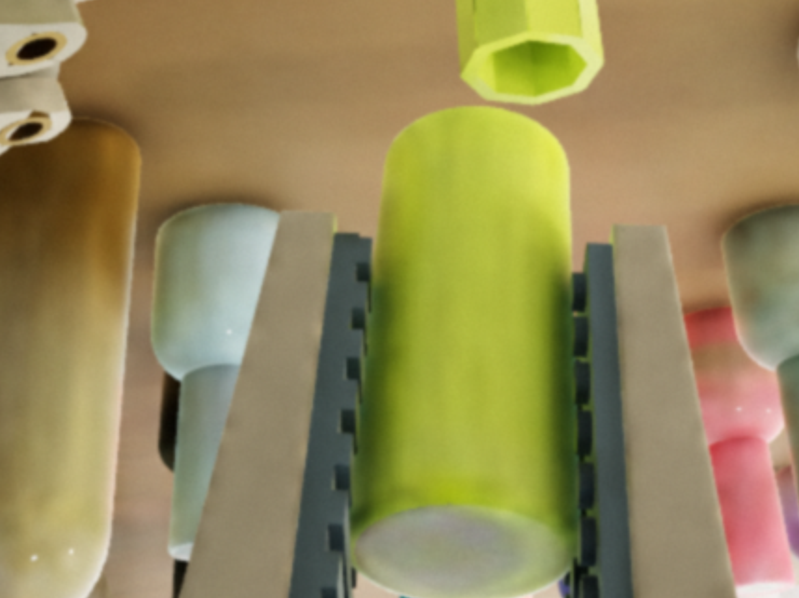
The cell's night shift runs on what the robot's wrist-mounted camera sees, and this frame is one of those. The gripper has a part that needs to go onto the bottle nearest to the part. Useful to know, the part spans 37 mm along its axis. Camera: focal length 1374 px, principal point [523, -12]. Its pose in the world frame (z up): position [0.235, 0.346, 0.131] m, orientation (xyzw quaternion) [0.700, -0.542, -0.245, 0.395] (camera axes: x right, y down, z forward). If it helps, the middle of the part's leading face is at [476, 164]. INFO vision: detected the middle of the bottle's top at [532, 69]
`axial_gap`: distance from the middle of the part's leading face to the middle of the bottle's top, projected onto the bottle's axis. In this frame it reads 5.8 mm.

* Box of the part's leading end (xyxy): [385, 101, 568, 221]
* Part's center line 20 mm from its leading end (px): [469, 354]
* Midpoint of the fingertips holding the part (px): [469, 324]
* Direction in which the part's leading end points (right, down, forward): [0.01, -0.67, 0.74]
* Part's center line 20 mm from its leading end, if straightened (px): [493, 379]
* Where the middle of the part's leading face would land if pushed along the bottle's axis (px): [472, 108]
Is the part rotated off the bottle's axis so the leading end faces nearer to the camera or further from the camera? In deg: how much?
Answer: 13 degrees further
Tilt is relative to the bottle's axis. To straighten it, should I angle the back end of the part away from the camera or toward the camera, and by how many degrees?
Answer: Away from the camera, 13 degrees
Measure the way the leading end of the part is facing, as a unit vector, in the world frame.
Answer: [-0.19, -0.15, -0.97]
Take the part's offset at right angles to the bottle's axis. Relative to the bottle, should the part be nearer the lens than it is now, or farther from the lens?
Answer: Nearer
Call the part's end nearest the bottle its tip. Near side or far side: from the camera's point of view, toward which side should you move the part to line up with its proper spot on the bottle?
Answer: Near side
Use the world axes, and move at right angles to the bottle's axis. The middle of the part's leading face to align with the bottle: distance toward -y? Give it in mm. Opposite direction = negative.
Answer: +3.5
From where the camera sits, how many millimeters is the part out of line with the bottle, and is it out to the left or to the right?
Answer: 5.8 mm, to the left
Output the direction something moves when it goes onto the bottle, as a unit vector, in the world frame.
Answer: [0.00, 0.00, -1.00]
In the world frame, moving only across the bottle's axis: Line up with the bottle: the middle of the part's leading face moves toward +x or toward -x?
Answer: +x
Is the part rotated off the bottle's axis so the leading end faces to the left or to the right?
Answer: Right
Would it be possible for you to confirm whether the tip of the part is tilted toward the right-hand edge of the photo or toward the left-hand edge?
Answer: It is tilted toward the right-hand edge.
